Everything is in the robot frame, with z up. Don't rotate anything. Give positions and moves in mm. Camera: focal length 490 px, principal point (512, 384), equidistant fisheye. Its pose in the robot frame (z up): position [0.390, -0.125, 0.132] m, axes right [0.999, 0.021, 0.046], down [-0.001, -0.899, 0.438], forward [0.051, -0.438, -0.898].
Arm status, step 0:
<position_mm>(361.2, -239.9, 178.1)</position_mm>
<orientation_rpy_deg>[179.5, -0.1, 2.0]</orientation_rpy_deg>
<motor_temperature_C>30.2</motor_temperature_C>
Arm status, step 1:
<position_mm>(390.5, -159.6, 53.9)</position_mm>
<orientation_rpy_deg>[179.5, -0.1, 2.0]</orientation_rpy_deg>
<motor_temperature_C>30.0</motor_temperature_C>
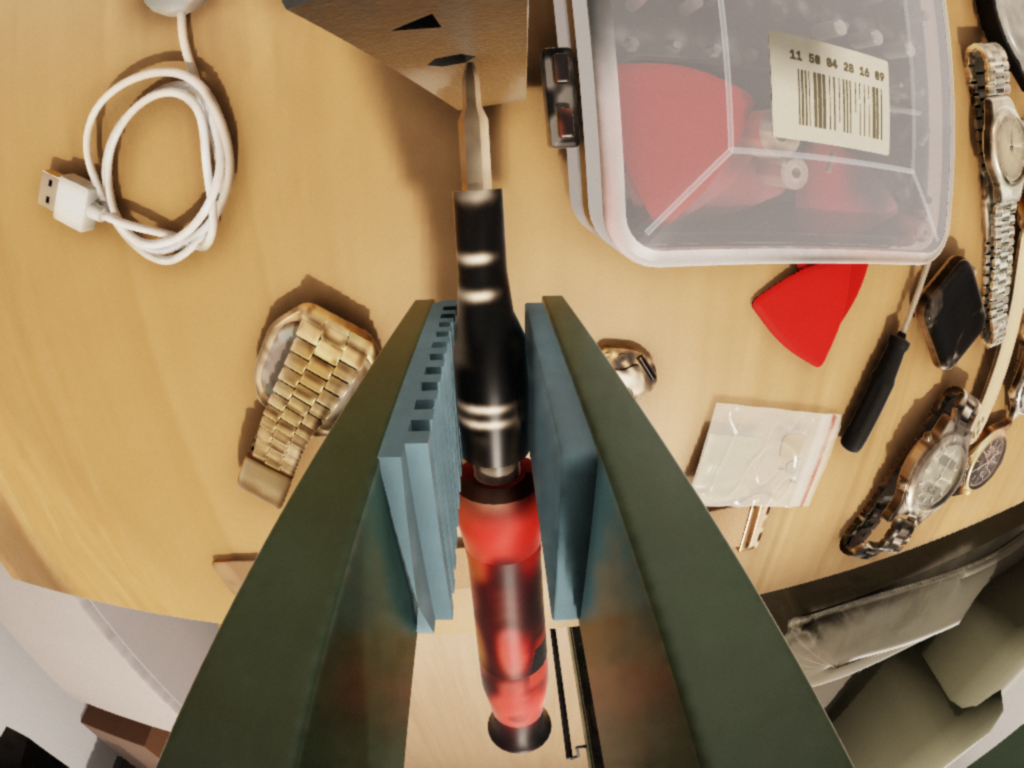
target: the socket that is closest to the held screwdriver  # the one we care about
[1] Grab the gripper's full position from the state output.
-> (390.5, -159.6, 53.9)
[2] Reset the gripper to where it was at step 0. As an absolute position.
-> (361.2, -239.9, 178.1)
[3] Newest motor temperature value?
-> 30.0 C
